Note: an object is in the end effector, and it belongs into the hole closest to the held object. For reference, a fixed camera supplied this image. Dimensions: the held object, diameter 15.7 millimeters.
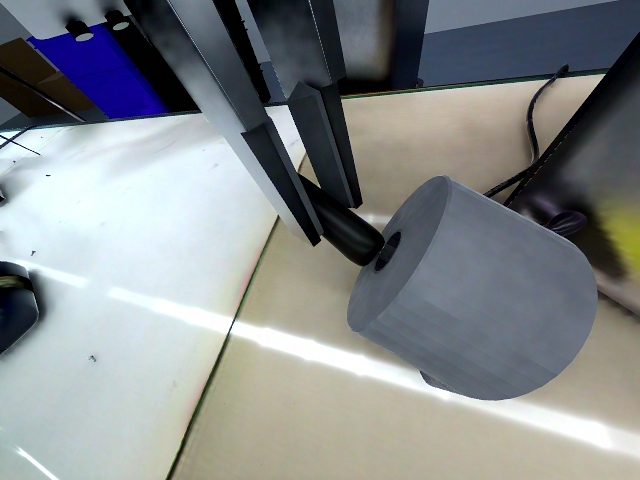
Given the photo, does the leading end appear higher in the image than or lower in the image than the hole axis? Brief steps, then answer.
Leading end at (375, 255), hole at (387, 251)
Gap along the axis ≈ 2.7 mm
Pushed straight in, it lands at (382, 259)
Its miss has a component of 9.4 px down in the image
Scale that way ≈ 2.74 px/mm
Offset = 9.4 / 2.74 = 3.4 mm
=> Lower
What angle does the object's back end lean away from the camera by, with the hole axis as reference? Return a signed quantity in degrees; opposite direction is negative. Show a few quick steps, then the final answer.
If it were straight, the object would be seen about 78° from end-on
It's seen about 97° from end-on
Its back end leans 97 - 78 = 19° farther from the camera, so its leading end points closer to the camera
=> 19
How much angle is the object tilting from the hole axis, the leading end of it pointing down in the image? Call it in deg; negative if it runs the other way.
10
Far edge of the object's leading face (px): (377, 257)
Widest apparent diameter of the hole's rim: 45 px
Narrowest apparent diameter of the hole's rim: 12 px
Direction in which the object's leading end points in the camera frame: [0.70, 0.62, -0.36]
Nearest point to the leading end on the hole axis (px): (380, 247)
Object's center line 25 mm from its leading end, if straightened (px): (317, 222)
